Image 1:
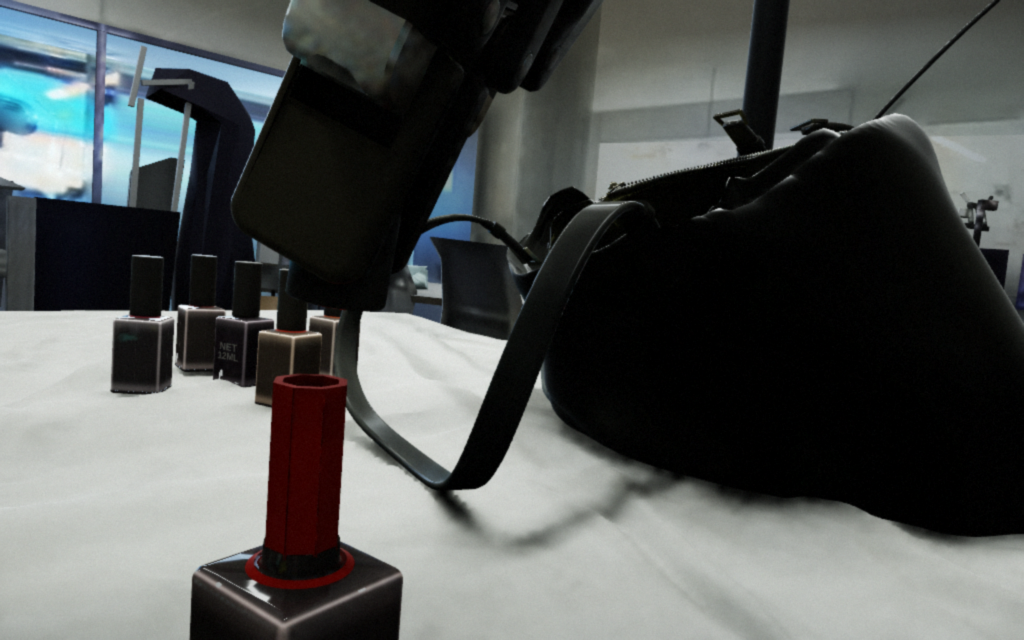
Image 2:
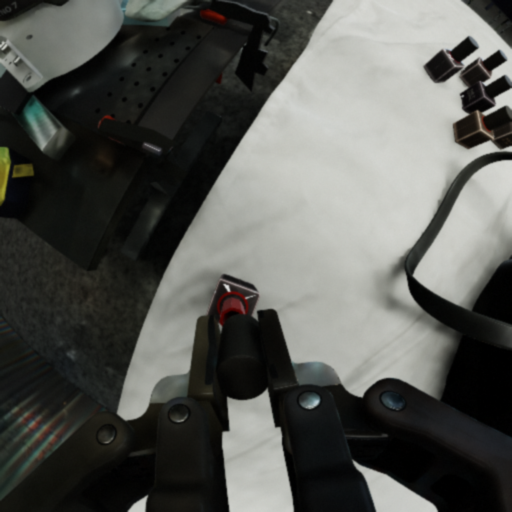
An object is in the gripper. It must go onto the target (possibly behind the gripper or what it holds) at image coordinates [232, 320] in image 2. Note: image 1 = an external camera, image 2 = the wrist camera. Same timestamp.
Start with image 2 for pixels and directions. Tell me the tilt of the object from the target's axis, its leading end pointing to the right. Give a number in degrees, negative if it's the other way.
2.5
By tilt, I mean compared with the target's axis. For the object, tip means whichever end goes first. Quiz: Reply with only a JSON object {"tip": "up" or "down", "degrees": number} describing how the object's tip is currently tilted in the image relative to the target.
{"tip": "up", "degrees": 7.4}
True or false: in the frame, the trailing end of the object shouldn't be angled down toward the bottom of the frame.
True
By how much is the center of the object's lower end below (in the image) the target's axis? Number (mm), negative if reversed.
2
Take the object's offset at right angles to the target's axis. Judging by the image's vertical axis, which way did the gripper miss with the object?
Down
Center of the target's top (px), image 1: [311, 380]
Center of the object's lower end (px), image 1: [336, 299]
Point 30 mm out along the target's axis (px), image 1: [322, 202]
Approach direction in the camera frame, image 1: [-0.09, 0.99, 0.09]
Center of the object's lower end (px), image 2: [241, 332]
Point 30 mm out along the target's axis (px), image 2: [233, 341]
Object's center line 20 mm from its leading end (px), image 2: [241, 355]
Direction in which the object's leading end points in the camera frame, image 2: [-0.06, -0.14, 0.99]
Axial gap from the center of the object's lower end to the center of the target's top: 14 mm
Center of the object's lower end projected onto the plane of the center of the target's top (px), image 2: [240, 323]
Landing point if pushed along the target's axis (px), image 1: [330, 378]
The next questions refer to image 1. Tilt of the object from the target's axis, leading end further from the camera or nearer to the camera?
Further
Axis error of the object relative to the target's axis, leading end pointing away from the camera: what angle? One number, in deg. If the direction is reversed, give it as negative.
5.9
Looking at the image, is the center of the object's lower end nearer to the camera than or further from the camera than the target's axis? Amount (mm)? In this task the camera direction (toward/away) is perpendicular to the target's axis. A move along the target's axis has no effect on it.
2 mm further
